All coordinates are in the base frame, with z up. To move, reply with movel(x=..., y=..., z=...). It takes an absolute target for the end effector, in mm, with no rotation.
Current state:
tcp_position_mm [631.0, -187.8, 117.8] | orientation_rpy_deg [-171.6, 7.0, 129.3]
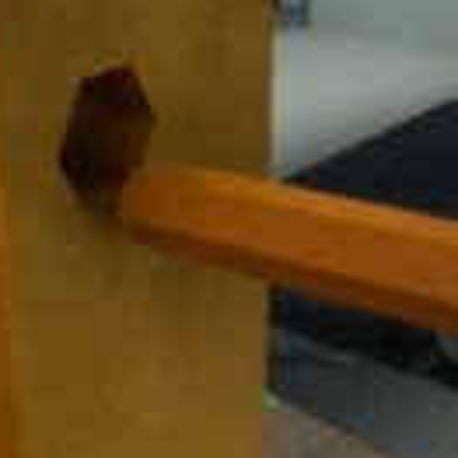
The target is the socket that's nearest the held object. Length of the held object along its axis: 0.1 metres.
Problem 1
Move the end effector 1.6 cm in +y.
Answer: movel(x=631.0, y=-171.8, z=117.8)
